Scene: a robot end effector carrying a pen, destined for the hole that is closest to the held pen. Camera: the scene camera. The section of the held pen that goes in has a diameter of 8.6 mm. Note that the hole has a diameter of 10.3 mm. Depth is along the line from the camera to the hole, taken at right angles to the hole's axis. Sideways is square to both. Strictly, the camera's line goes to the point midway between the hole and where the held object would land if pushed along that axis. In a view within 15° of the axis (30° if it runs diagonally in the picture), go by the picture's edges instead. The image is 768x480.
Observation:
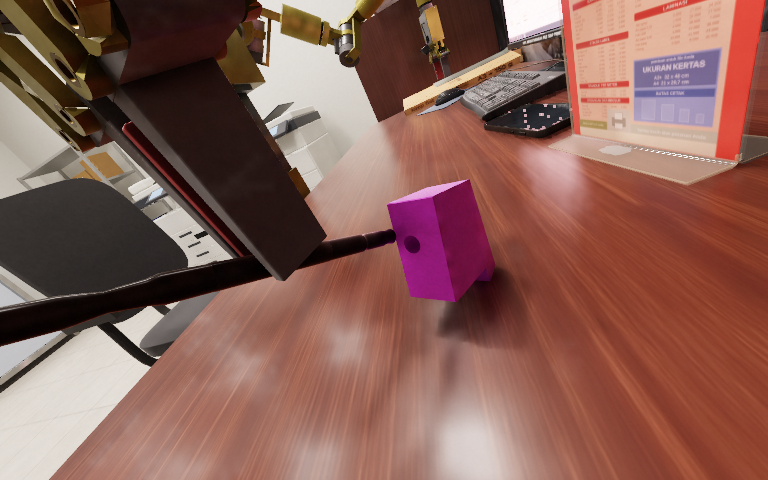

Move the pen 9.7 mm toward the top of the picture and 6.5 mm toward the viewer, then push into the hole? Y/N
No. That move goes the wrong way. Swing the pen's back end 10 degrees toward the bottom of the picture and 5 degrees away from the viewer, pivoting on its leading end. Move the pen 9.7 mm toward the bottom of the picture and 6.5 mm toward the viewer. Then guide it straight in.

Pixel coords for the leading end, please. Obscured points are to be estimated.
(391, 236)

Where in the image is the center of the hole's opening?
(411, 244)

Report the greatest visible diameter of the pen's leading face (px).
15

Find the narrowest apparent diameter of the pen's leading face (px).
12

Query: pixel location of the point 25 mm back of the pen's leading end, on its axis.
(358, 243)

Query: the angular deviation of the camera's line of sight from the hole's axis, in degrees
40

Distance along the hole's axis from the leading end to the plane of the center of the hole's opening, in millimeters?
3.4 mm

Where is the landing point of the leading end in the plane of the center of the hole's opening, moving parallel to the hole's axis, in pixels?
(395, 234)

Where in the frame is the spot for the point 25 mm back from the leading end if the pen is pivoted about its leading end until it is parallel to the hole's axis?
(360, 253)
